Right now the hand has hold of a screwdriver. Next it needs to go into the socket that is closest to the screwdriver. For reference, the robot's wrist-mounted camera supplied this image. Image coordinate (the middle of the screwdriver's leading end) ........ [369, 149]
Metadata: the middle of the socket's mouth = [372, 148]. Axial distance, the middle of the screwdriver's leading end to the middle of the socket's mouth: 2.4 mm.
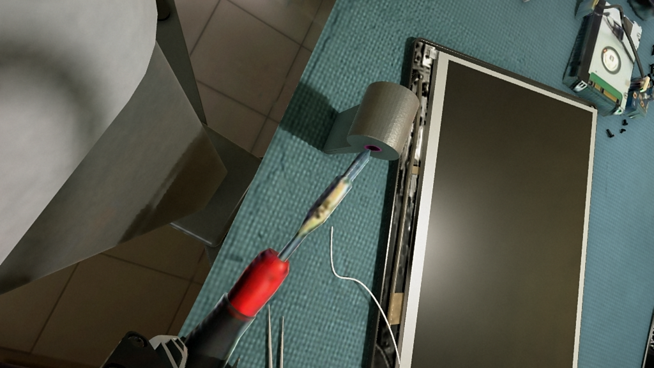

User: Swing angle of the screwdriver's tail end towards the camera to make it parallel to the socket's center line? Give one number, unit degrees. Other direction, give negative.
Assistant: 3

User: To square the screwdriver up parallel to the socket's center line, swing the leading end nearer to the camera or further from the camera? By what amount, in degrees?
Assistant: 3° further

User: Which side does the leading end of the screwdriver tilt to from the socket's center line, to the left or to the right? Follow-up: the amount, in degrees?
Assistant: 15° right

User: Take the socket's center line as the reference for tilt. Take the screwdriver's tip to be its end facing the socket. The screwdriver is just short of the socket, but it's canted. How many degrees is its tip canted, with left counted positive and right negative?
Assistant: -15°

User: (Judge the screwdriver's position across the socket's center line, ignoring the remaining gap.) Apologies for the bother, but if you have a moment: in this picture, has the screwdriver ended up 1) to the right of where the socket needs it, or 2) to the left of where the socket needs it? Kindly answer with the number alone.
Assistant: 2

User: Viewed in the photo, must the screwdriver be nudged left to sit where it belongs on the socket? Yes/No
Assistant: No

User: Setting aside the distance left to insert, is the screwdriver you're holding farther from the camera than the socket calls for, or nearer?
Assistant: Nearer

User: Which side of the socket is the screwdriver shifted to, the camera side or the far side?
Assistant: The camera side, 4 mm.

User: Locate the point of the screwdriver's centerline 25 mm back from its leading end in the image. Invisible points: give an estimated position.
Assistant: [341, 187]

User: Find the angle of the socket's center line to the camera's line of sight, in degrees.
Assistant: 71

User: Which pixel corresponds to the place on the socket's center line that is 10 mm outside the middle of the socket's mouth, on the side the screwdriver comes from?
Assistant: [365, 164]

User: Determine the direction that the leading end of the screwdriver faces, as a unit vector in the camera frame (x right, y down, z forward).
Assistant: [0.59, -0.80, 0.07]

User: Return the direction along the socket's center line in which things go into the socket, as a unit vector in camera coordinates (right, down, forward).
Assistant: [0.38, -0.91, 0.15]

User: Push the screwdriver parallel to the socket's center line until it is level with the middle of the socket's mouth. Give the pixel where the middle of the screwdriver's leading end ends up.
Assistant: [370, 145]

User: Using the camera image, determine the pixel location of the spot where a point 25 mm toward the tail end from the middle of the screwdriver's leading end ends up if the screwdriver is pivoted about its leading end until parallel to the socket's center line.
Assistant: [352, 192]
